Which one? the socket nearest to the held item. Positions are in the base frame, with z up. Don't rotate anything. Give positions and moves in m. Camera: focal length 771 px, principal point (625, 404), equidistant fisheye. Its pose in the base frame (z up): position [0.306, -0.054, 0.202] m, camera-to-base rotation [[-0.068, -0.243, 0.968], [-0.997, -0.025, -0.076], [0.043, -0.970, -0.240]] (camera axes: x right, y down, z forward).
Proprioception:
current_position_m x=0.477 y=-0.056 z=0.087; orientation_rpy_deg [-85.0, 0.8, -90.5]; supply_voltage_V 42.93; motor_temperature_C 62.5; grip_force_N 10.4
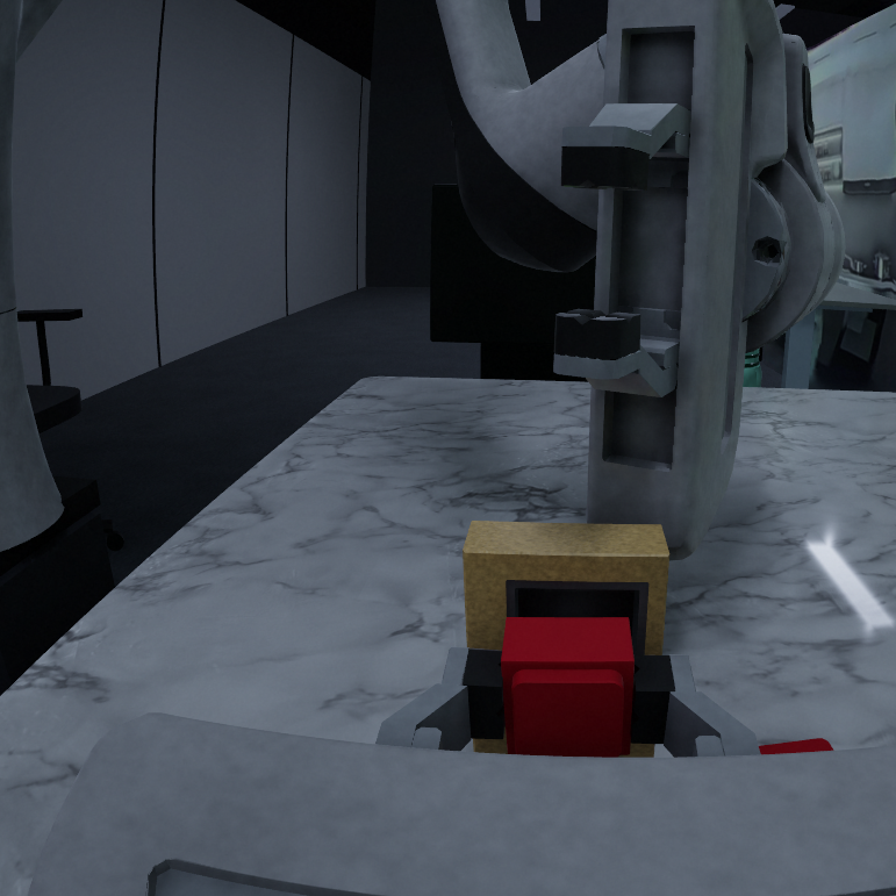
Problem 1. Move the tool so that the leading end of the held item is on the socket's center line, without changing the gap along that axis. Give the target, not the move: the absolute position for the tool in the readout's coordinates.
x=0.477 y=-0.058 z=0.087

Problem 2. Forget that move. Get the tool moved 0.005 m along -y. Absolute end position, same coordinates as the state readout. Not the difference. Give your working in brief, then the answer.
Now at x=0.477 y=-0.056 z=0.087
Move by x=0.000 y=-0.005 z=0.000
x: 0.477 + 0.000 = 0.477
y: -0.056 - 0.005 = -0.061
z: 0.087 + 0.000 = 0.087
Answer: x=0.477 y=-0.061 z=0.087
